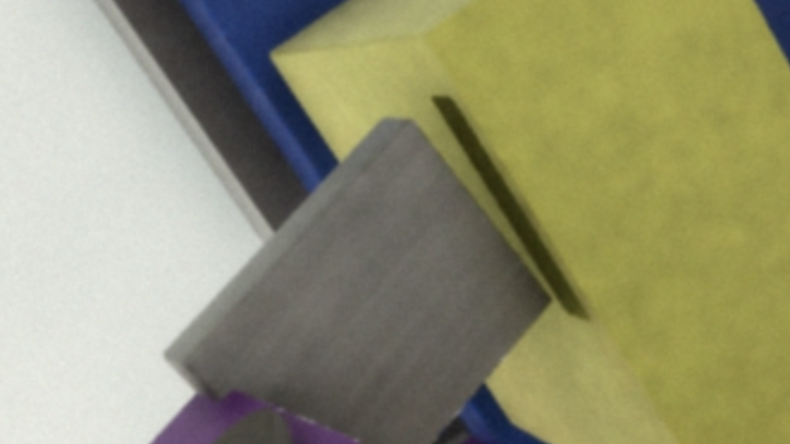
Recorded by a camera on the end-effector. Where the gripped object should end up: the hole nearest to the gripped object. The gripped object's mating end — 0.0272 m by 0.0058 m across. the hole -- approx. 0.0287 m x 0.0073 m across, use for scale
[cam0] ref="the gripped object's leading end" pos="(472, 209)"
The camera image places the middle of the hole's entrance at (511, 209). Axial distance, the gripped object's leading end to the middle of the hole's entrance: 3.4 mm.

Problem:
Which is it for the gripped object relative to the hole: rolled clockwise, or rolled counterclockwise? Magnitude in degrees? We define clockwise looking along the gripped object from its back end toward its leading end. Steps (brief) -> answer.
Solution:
Across its leading end, its midline runs from (398, 113) to (541, 297)
Matched to the hole, that would run from (387, 114) to (552, 298)
So it's rolled about 10° clockwise
=> 10° clockwise
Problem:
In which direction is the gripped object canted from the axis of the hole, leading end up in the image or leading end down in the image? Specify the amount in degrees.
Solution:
12° up
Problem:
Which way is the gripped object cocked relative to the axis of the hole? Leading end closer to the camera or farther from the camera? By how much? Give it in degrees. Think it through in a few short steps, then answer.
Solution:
If it were straight, the gripped object would be seen about 77° from end-on
It's seen about 70° from end-on
Its back end leans 77 - 70 = 7° closer to the camera, so its leading end points farther from the camera
=> 7° farther
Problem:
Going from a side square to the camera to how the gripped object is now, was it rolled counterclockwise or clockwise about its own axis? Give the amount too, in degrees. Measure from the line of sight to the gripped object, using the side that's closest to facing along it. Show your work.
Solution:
Across its leading end, its midline runs from (398, 113) to (541, 297)
Square to the camera, that would run from (375, 123) to (568, 294)
So it's rolled about 28° clockwise
=> 28° clockwise
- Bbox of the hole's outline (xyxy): [429, 96, 593, 322]
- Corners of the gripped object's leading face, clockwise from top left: (383, 113), (412, 114), (557, 300), (526, 293)
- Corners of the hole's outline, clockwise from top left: (429, 96), (451, 96), (593, 322), (566, 313)
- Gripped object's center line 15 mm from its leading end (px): (381, 311)
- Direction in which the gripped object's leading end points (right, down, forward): [0.63, -0.72, 0.29]
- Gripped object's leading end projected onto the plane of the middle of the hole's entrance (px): (497, 190)
